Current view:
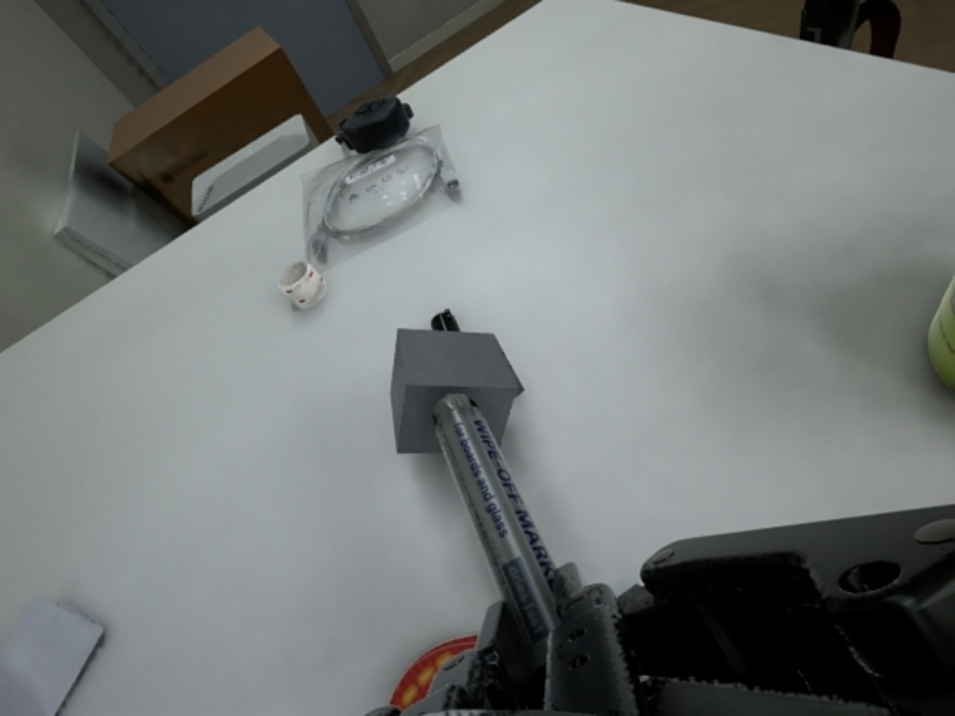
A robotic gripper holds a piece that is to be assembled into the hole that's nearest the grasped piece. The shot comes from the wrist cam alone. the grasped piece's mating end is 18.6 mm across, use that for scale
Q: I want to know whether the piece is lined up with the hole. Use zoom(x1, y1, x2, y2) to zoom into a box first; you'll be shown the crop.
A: zoom(300, 330, 560, 590)
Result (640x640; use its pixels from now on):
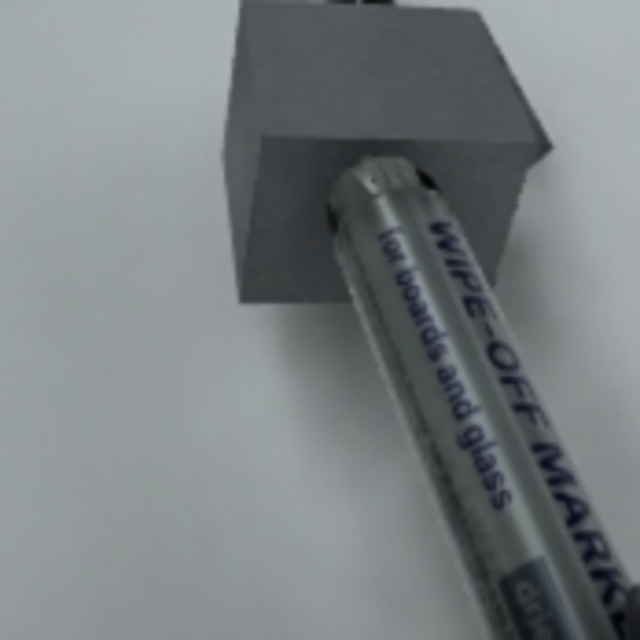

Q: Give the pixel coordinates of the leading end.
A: (362, 159)

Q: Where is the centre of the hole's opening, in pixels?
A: (384, 209)

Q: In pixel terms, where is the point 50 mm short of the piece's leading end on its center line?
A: (481, 430)

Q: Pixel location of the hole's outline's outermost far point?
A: (395, 249)

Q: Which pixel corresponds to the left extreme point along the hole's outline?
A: (328, 224)

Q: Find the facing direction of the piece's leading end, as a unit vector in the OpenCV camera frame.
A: [-0.35, -0.67, 0.65]

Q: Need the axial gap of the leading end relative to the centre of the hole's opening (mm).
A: 1 mm

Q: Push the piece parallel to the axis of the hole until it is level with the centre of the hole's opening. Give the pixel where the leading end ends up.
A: (360, 153)

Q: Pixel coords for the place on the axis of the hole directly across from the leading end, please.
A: (386, 215)

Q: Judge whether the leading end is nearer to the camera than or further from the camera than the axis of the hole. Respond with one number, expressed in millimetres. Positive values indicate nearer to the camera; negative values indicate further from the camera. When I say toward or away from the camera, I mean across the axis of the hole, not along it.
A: 13

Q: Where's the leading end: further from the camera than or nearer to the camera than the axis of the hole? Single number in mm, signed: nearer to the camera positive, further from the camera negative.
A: 13

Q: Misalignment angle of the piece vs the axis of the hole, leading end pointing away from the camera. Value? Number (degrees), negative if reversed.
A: -12

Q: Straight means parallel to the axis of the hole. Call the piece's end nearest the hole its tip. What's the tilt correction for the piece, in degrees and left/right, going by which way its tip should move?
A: 7° right

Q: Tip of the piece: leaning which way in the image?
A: Left

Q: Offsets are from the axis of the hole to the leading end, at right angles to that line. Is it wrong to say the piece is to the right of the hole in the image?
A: Yes

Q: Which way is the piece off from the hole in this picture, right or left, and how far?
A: Left, 1 mm

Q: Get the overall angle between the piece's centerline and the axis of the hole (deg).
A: 14°
